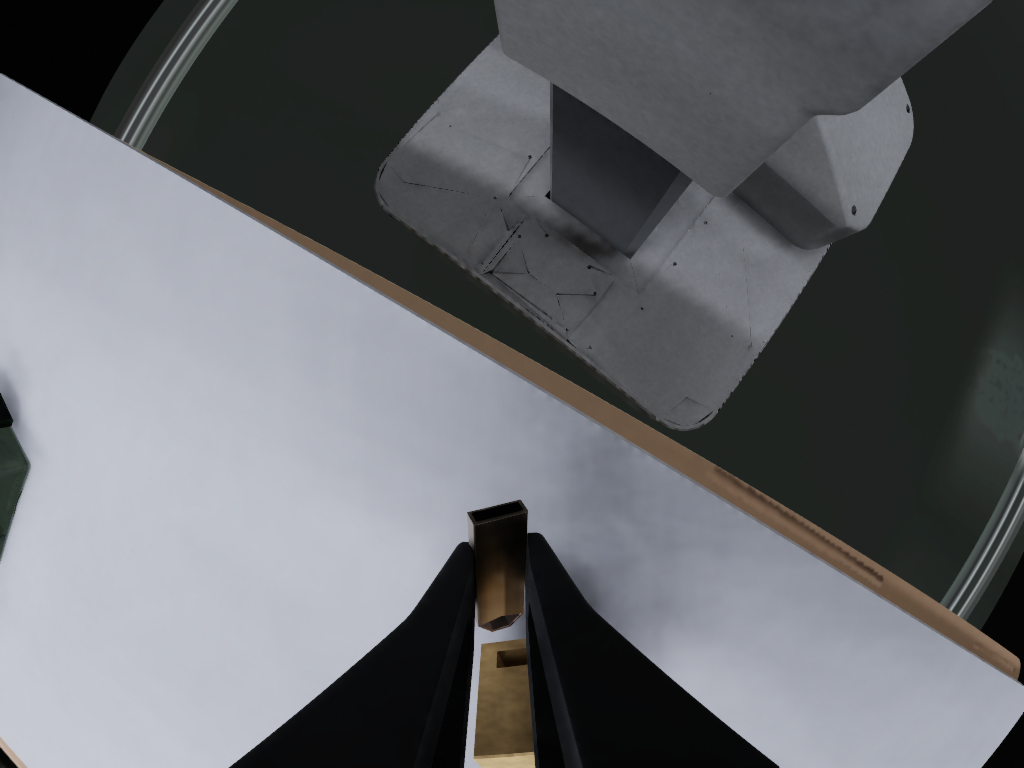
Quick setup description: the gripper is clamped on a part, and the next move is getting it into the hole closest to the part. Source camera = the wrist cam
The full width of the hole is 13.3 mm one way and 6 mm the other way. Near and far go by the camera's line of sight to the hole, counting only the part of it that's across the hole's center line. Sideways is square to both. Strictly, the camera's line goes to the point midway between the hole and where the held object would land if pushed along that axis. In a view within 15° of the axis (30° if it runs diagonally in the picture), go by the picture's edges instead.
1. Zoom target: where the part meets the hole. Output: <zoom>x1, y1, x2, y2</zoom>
<zoom>380, 460, 680, 760</zoom>
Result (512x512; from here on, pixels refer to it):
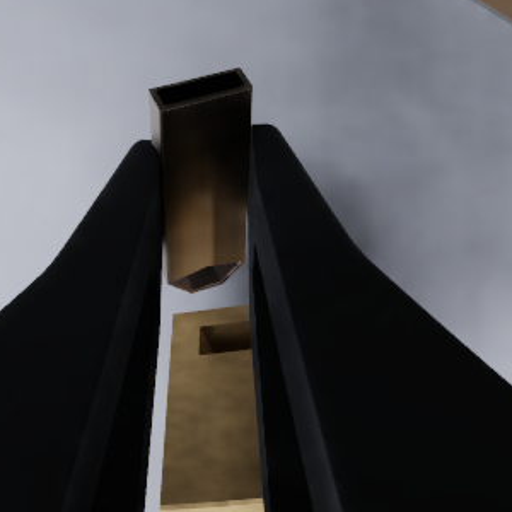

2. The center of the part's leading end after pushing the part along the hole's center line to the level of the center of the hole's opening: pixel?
(238, 353)

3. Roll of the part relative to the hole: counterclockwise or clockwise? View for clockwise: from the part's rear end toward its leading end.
counterclockwise

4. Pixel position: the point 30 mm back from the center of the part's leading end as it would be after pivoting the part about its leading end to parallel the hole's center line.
(135, 139)

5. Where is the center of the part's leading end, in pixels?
(201, 278)

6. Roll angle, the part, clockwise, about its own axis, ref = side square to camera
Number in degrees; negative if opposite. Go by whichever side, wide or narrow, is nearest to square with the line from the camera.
-21

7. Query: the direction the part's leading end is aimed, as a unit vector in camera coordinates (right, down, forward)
[-0.01, 0.90, 0.44]

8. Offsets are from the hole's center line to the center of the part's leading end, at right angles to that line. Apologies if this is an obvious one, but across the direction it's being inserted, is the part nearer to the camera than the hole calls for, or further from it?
nearer

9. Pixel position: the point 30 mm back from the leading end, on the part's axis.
(200, 133)

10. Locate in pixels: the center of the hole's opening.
(237, 336)

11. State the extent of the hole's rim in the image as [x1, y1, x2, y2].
[198, 316, 277, 355]

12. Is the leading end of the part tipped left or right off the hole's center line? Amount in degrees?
left, 15°

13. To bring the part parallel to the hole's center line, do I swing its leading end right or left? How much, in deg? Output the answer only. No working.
right, 15°

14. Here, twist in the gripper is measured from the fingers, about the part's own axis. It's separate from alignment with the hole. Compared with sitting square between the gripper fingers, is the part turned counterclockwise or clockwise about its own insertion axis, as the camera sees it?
Counterclockwise

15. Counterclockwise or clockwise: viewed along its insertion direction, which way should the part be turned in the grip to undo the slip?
It should be turned clockwise in the grip.

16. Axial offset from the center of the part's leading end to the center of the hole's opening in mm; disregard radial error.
22 mm
